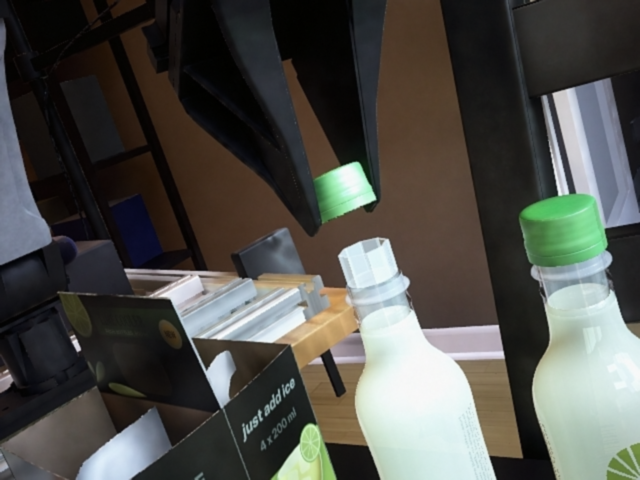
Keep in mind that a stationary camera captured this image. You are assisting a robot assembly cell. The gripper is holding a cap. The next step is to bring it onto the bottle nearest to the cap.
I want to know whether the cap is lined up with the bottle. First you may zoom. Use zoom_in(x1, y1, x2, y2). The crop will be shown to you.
zoom_in(260, 130, 410, 280)
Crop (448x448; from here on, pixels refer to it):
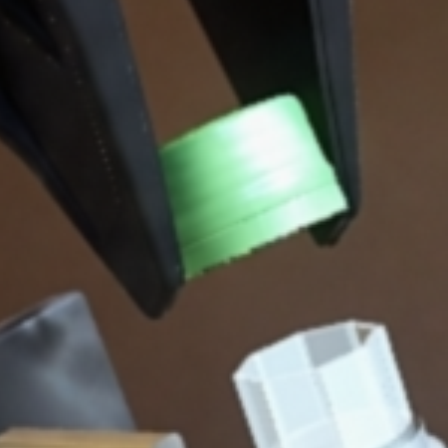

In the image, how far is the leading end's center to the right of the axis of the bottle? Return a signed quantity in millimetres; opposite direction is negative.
-2.1

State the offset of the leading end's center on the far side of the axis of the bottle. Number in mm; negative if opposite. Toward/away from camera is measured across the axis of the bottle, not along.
4.1

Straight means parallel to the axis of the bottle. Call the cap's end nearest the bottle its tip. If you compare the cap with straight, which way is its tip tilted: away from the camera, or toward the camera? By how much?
Toward the camera, 12.5 degrees

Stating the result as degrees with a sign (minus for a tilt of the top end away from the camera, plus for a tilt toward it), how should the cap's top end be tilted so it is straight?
+12.5°

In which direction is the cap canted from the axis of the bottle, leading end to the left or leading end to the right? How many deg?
Right, 5.6°
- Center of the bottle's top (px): x=308, y=351
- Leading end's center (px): x=258, y=247
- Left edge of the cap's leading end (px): x=168, y=286
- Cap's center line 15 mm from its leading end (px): x=212, y=142
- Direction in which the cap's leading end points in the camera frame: [0.40, 0.92, 0.02]
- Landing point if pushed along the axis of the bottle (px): x=291, y=348
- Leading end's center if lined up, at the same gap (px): x=275, y=249
